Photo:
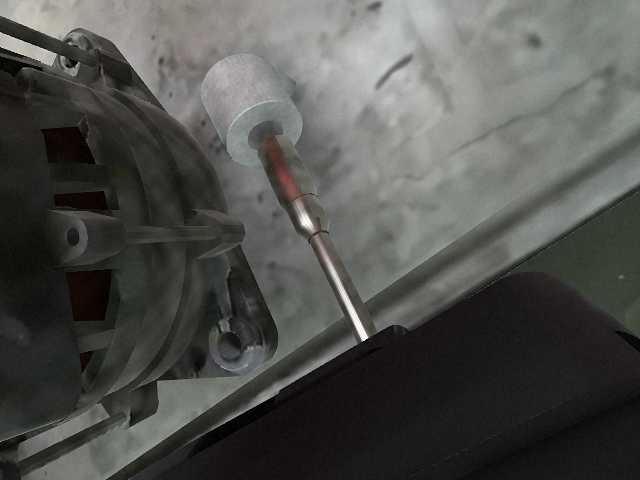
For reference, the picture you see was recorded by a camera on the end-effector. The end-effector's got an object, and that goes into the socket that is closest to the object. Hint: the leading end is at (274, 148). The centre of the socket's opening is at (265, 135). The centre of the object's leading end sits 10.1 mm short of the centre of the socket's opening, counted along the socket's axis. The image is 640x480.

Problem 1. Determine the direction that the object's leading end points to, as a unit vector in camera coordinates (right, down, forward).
[-0.39, -0.79, 0.47]
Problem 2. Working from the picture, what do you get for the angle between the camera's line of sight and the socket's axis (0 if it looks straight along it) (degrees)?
47.0°
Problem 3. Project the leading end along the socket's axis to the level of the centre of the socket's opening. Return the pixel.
(264, 131)
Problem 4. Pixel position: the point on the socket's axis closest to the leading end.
(275, 152)
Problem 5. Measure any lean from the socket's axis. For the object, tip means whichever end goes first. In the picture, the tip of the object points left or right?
right
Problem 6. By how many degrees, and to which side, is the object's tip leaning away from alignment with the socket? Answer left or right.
3.0 degrees, right
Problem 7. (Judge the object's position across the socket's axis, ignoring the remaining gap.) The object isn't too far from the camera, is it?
No, it isn't.
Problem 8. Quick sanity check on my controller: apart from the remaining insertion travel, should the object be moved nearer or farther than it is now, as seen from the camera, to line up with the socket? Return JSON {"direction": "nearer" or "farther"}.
{"direction": "farther"}
